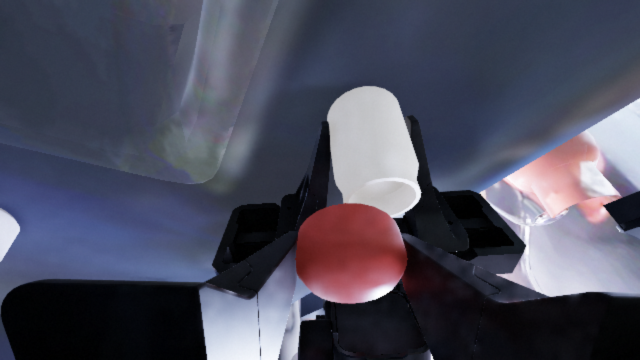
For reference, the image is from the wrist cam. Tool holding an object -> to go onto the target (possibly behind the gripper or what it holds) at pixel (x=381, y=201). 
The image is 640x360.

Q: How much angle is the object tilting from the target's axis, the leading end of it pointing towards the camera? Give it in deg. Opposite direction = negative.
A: -16
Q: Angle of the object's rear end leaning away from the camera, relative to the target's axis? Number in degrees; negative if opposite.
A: -16
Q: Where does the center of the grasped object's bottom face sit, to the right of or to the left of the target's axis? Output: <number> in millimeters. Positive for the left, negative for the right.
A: 17
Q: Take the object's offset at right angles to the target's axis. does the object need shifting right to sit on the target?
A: yes
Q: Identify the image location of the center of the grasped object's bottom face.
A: (348, 241)
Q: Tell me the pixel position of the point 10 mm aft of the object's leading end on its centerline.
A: (350, 262)
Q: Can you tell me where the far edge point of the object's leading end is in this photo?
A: (355, 271)
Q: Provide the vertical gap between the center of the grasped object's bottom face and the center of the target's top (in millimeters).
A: 17 mm
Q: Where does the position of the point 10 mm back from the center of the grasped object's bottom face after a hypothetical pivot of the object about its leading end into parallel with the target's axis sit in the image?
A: (350, 265)
